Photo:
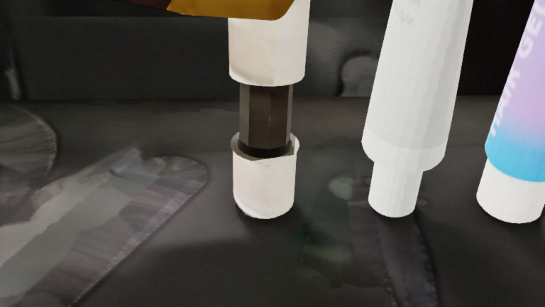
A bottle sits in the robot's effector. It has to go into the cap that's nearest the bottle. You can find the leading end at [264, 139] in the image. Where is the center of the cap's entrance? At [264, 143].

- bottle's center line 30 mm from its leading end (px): [266, 51]
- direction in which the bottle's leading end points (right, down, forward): [-0.03, 0.91, 0.42]
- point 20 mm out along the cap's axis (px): [266, 91]
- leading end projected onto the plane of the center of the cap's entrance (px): [264, 143]
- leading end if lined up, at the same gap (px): [264, 139]
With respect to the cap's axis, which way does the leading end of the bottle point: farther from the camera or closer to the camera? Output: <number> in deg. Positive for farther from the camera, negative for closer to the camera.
-9
